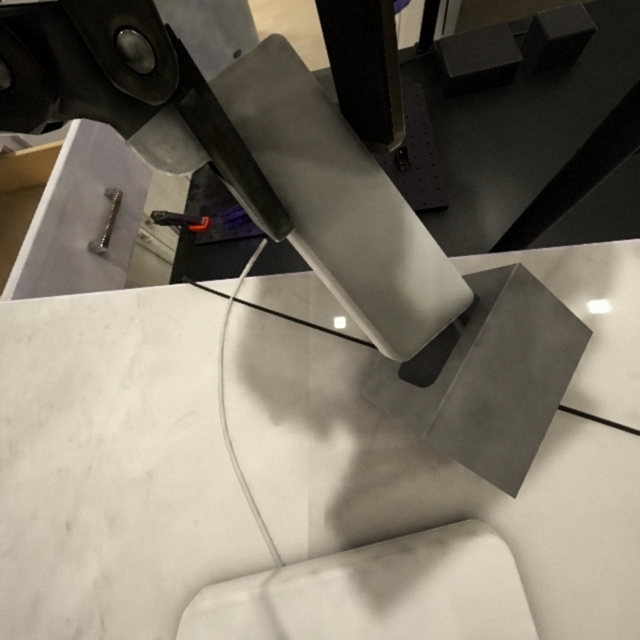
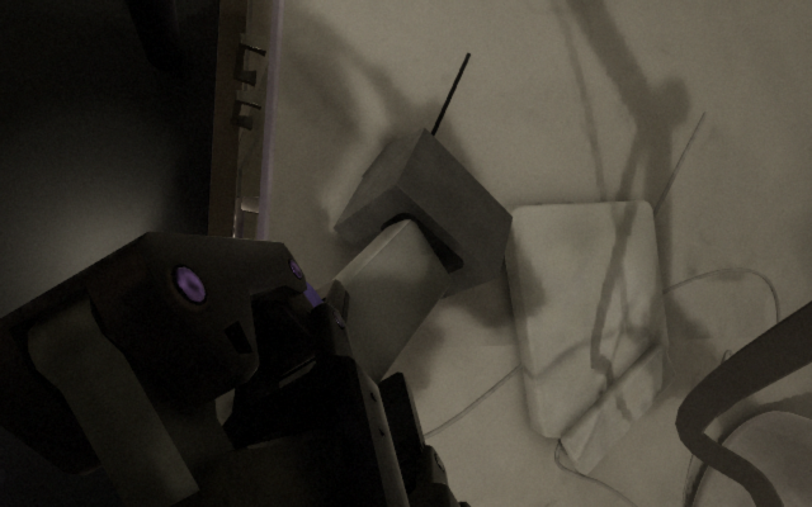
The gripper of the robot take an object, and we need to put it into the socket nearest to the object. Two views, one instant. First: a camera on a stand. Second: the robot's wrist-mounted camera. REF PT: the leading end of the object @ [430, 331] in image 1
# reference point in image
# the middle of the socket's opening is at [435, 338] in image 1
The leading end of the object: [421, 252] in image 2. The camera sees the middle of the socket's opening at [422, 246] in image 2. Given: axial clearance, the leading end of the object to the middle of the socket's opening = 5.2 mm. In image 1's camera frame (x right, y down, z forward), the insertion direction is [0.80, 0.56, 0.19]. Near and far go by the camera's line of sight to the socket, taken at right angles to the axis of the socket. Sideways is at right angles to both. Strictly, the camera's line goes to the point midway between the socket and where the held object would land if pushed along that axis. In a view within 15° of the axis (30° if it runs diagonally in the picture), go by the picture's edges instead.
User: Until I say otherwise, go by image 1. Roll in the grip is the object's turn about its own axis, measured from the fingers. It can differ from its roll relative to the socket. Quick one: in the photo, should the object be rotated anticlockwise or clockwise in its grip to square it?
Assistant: It should be rotated clockwise in its grip.

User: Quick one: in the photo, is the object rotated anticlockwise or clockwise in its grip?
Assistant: It's rotated anticlockwise in its grip.

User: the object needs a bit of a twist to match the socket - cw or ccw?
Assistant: ccw

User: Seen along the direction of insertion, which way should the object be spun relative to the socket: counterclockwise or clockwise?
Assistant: It should be spun counterclockwise.

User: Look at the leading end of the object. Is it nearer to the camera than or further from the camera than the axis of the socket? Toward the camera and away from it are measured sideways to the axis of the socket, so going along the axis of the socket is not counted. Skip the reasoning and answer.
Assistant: nearer

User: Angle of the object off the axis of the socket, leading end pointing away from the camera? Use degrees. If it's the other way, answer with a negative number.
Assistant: -7.7

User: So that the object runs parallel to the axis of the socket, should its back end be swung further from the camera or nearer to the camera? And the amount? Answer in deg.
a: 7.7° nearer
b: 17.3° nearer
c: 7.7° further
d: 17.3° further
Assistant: a
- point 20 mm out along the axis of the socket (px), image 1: [400, 310]
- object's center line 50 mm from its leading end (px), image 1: [352, 232]
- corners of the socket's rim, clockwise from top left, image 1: [440, 298], [485, 292], [429, 391], [394, 376]
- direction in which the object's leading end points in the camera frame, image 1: [0.64, 0.76, 0.11]
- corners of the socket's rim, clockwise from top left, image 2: [376, 227], [406, 208], [468, 265], [436, 279]
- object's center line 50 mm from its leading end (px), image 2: [364, 318]
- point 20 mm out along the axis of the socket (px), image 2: [410, 276]
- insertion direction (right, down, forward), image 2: [0.30, -0.72, 0.62]
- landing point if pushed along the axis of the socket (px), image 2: [424, 245]
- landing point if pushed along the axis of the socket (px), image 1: [439, 338]
